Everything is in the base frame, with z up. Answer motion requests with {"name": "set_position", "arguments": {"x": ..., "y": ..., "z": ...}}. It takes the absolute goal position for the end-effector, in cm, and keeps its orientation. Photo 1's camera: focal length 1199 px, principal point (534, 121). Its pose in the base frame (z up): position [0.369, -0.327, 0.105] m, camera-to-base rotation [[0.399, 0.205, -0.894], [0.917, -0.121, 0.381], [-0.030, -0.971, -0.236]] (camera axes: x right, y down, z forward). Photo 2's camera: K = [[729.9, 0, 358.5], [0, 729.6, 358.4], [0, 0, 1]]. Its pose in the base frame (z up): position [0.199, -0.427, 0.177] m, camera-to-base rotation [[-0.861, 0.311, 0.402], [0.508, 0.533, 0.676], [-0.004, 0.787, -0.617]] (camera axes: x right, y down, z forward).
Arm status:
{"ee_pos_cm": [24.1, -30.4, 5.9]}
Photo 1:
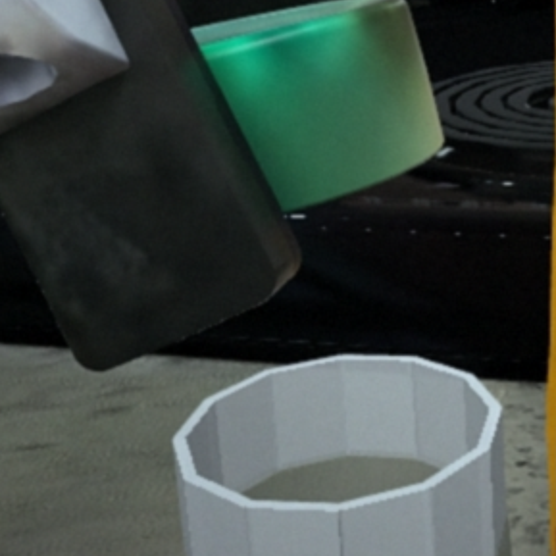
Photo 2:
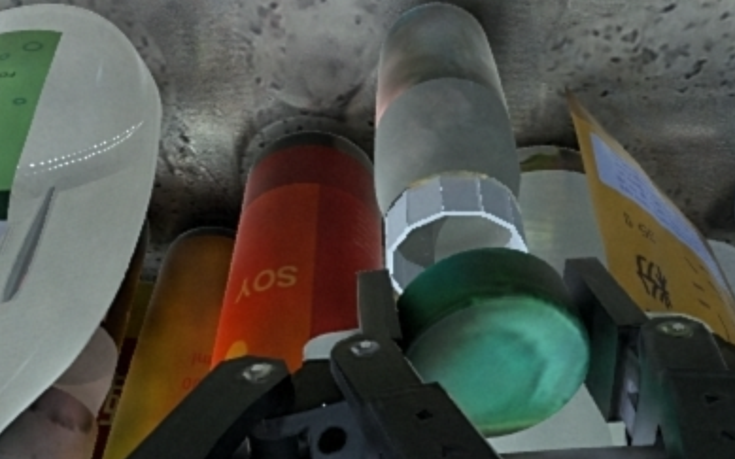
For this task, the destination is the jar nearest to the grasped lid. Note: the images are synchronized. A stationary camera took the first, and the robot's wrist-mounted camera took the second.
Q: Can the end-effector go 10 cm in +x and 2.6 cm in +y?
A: {"name": "set_position", "arguments": {"x": 34.1, "y": -27.8, "z": 5.9}}
